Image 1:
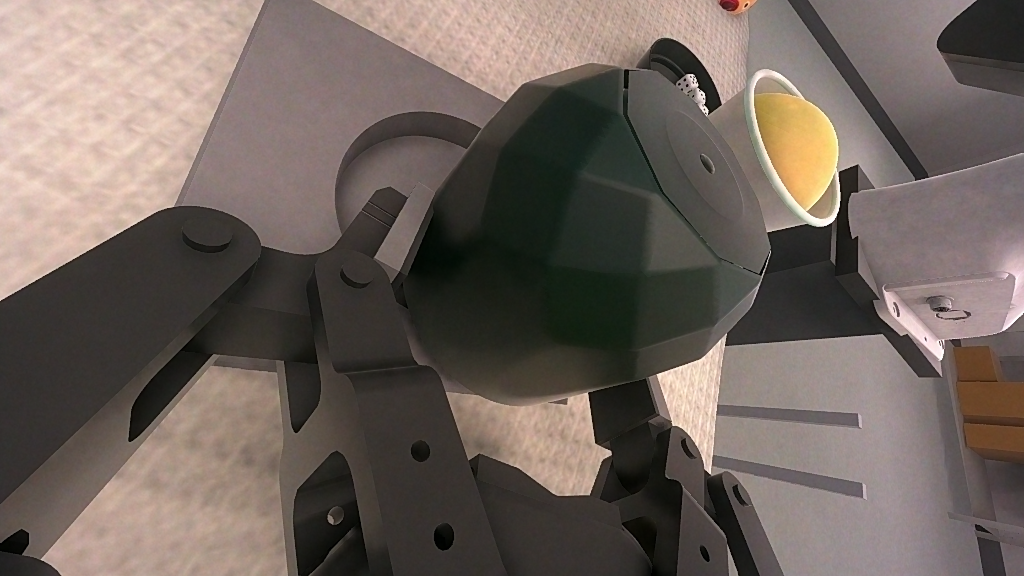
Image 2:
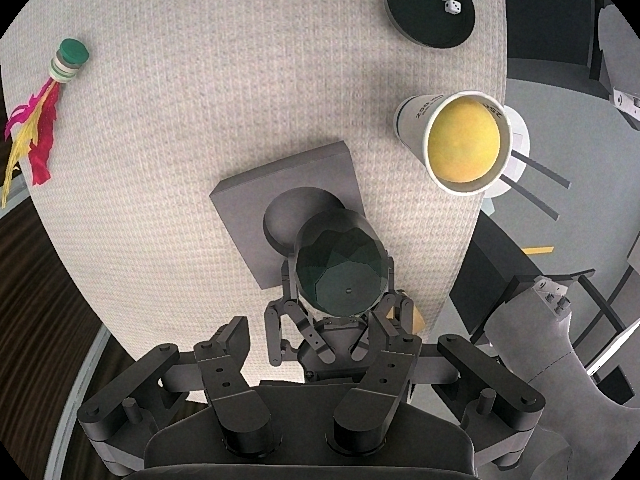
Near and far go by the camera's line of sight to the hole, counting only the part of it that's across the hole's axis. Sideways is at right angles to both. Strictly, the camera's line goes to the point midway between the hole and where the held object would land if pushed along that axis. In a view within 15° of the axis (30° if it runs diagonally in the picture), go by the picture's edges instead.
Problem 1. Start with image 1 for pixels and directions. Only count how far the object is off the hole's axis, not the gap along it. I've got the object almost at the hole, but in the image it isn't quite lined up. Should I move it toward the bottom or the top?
top

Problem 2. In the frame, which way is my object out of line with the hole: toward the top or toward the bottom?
bottom

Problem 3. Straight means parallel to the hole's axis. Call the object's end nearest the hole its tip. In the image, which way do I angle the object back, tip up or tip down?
Tip up

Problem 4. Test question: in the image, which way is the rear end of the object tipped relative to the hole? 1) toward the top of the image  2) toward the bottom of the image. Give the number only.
1

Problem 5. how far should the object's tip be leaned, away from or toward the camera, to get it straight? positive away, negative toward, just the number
+10°

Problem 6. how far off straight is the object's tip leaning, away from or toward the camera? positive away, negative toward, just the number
-10°
